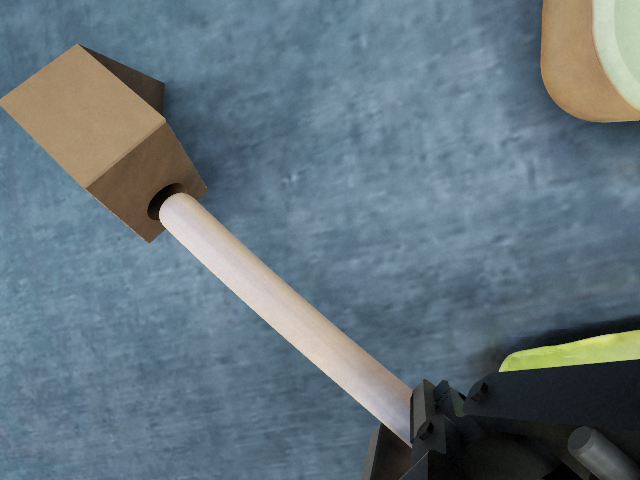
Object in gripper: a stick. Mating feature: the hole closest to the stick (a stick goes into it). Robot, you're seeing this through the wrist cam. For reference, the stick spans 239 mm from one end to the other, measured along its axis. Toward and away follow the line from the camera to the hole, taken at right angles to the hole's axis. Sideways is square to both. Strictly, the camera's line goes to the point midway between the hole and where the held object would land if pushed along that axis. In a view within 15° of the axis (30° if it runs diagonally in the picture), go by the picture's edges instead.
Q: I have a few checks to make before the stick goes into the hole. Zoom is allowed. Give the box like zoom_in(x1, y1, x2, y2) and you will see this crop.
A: zoom_in(110, 100, 290, 280)
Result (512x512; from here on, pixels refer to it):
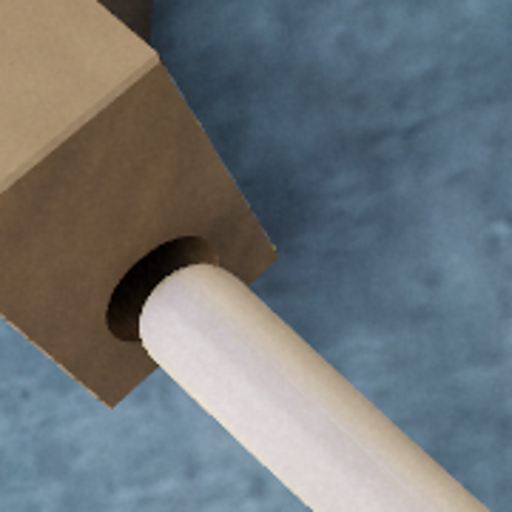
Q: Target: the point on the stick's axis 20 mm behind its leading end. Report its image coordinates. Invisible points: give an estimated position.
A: (278, 392)
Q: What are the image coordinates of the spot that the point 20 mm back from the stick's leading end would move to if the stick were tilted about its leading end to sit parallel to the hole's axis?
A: (269, 388)
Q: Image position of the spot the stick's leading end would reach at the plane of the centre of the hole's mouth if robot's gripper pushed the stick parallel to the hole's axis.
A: (163, 288)
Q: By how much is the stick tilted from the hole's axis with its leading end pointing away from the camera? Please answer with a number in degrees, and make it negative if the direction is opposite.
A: -9
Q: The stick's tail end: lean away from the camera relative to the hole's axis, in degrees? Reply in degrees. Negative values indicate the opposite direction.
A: 9
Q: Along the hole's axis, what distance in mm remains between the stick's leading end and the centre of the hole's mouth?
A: 1.3 mm
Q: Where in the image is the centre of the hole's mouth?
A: (164, 290)
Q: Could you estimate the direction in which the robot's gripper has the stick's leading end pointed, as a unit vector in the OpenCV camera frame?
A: [-0.75, -0.65, 0.12]
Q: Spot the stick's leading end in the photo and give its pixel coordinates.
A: (170, 294)
